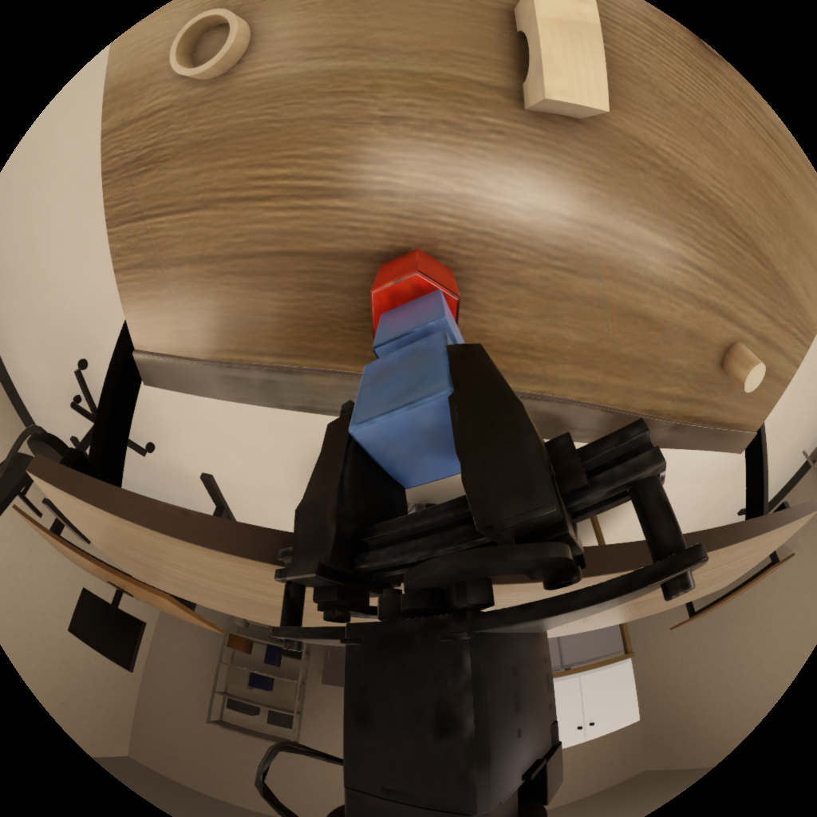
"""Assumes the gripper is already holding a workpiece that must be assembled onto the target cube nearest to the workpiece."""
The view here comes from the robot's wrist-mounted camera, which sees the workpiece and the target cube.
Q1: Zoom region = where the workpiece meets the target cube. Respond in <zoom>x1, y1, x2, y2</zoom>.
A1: <zoom>340, 260, 550, 470</zoom>
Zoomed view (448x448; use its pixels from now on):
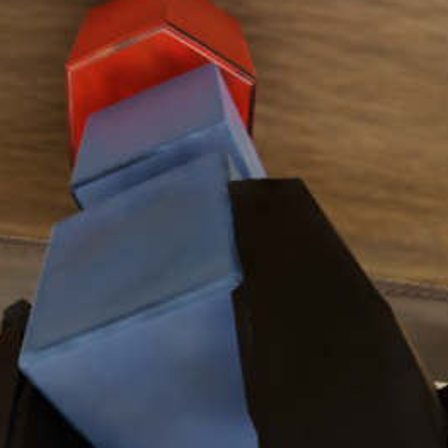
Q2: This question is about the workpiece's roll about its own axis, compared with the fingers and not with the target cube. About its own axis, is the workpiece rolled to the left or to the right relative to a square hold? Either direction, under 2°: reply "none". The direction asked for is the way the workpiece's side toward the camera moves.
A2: right
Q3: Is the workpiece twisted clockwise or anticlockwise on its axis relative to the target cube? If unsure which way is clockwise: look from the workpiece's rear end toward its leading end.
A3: anticlockwise
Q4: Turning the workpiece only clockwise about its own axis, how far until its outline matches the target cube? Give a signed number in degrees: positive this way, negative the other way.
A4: 3
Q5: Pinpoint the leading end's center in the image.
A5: (179, 261)
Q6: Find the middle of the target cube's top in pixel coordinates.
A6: (181, 227)
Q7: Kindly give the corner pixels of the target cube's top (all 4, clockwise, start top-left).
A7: (62, 187), (226, 119), (291, 266), (144, 318)
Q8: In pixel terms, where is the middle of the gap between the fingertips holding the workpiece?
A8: (169, 300)
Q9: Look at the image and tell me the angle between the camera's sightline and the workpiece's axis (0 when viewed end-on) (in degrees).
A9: 36°
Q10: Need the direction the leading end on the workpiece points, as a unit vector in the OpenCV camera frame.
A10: [0.04, -0.65, 0.76]
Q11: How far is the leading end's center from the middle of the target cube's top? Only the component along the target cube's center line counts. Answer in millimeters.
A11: 9.4 mm
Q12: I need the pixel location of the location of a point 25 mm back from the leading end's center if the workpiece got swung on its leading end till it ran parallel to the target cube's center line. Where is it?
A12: (179, 376)
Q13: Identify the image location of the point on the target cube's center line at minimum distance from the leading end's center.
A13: (182, 260)
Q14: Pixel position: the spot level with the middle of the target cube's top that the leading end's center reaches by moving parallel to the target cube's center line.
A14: (178, 228)
